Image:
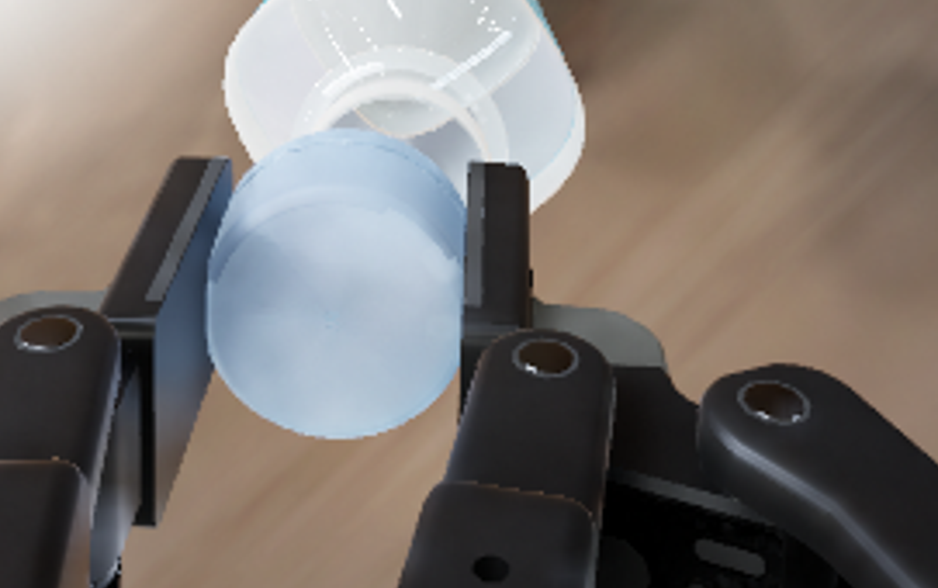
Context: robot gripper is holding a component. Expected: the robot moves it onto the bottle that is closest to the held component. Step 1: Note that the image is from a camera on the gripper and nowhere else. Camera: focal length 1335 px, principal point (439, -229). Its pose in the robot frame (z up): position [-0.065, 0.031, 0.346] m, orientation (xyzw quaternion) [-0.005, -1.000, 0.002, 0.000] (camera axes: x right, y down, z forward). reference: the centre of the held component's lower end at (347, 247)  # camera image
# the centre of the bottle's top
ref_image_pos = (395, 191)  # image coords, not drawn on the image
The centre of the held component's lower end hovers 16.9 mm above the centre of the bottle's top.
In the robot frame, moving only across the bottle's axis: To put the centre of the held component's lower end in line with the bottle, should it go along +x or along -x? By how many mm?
-x, 5.2 mm
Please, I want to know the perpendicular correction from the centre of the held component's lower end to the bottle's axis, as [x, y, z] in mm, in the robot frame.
[-5.2, -1.4, 0.0]
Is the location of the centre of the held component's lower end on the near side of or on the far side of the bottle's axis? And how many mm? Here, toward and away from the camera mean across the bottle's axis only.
far side, 2.3 mm
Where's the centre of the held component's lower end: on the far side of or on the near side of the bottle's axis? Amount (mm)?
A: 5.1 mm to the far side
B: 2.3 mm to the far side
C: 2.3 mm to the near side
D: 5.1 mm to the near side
B
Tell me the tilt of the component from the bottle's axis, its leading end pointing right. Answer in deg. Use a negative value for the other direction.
0
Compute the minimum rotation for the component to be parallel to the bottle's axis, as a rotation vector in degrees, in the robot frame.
[9, -2, 0]
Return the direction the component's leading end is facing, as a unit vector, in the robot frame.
[-0.03, -0.15, -0.99]
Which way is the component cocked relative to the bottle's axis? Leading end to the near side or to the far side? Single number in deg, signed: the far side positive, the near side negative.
-9
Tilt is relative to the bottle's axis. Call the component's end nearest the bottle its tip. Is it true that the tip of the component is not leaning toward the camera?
No
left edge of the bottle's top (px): (295, 176)
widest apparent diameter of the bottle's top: 201 px
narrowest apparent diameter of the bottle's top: 196 px
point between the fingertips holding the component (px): (348, 235)
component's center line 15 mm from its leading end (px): (334, 315)
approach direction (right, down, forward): [0.00, 0.00, 1.00]
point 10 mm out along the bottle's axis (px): (392, 216)
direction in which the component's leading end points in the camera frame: [0.03, -0.15, 0.99]
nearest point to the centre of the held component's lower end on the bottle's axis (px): (390, 234)
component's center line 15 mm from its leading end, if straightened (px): (338, 295)
